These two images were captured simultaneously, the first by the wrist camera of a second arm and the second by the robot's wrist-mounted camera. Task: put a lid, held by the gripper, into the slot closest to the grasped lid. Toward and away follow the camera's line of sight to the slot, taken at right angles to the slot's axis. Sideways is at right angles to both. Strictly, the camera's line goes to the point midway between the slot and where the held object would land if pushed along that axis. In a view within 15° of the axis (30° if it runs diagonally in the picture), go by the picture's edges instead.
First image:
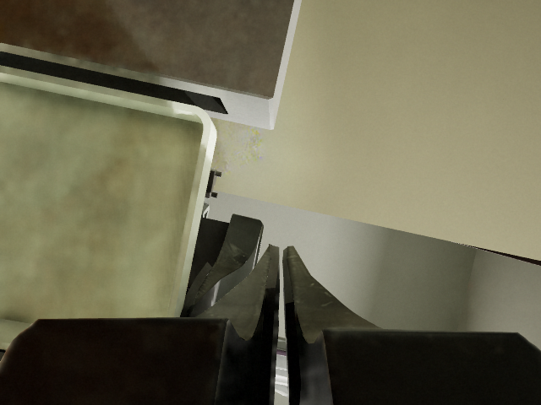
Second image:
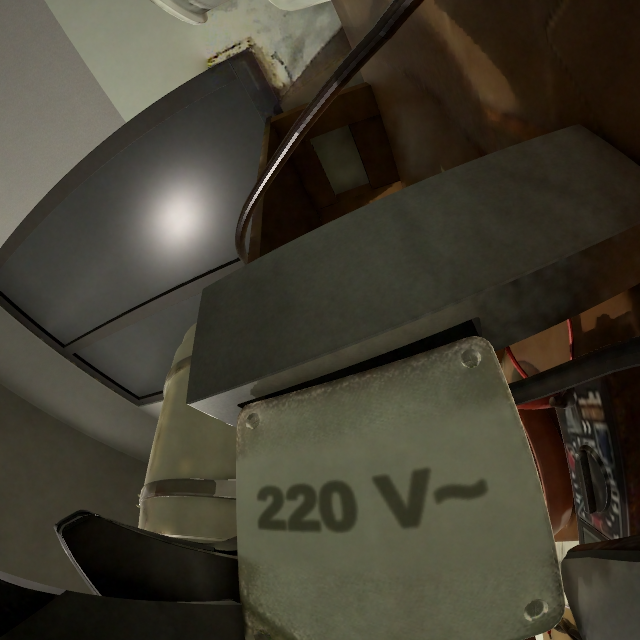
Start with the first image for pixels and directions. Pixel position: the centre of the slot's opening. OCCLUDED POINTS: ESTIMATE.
(90, 78)
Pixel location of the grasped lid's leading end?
(88, 89)
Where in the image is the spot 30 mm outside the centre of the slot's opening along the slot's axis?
(69, 175)
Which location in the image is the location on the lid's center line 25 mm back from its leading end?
(73, 169)
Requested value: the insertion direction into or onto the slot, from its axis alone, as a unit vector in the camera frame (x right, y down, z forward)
[0.21, -0.98, -0.01]
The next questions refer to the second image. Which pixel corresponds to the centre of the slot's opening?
(356, 379)
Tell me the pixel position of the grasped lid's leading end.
(358, 383)
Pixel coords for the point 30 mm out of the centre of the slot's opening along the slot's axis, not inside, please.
(373, 471)
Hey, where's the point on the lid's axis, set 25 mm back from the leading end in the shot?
(371, 463)
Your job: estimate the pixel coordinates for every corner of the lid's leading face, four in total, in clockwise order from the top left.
(240, 404), (479, 330), (480, 356), (264, 419)
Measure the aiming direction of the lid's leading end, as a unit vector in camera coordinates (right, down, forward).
[-0.09, -0.78, 0.63]
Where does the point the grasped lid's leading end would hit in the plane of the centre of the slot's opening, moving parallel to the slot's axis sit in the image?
(357, 375)
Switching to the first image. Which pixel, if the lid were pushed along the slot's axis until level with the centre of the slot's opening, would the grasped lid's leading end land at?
(90, 80)
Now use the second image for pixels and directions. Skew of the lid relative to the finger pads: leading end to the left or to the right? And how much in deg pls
1 degree right
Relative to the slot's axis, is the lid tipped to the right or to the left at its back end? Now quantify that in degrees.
1 degree left
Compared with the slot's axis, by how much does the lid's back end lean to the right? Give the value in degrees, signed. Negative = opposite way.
-1
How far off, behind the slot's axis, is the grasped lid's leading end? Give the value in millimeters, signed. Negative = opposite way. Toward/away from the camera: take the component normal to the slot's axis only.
-2.4
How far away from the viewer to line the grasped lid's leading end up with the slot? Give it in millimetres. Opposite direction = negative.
2.4
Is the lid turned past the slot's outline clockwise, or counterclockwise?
clockwise
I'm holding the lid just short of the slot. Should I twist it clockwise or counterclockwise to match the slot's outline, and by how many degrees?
Counterclockwise, 3 degrees.
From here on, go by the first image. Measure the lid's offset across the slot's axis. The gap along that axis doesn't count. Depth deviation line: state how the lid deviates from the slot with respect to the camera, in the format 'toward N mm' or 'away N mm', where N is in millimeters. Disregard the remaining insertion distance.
away 2.4 mm
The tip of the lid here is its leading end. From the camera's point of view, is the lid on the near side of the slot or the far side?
The far side.
